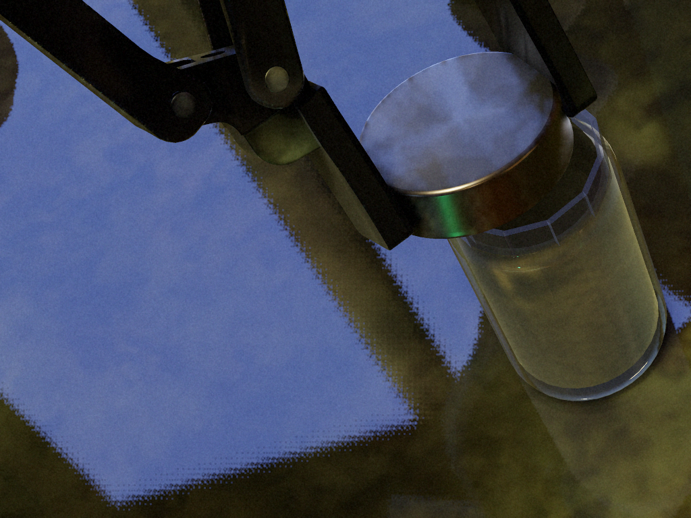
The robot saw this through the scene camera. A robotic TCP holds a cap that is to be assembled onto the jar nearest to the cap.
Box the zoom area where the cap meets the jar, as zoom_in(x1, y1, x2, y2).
zoom_in(260, 0, 670, 410)
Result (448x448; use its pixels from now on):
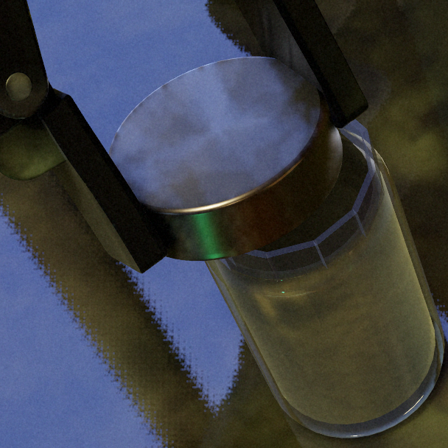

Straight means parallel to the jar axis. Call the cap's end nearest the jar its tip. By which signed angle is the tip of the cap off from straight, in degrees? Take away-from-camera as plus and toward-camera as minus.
-13°

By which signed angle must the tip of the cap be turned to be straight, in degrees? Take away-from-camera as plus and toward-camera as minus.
+13°

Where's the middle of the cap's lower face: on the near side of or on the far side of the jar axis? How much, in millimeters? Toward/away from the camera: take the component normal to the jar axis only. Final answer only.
2 mm to the near side

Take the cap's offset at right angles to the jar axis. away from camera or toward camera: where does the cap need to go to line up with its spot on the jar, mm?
away from camera, 2 mm

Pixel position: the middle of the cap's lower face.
(232, 178)

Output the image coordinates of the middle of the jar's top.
(278, 174)

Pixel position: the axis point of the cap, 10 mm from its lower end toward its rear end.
(217, 141)

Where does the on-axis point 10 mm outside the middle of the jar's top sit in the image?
(266, 145)

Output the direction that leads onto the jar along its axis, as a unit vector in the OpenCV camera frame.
[0.32, 0.50, 0.80]

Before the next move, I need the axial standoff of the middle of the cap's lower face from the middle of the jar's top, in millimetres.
7

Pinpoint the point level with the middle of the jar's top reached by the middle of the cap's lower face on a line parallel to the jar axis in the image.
(241, 198)
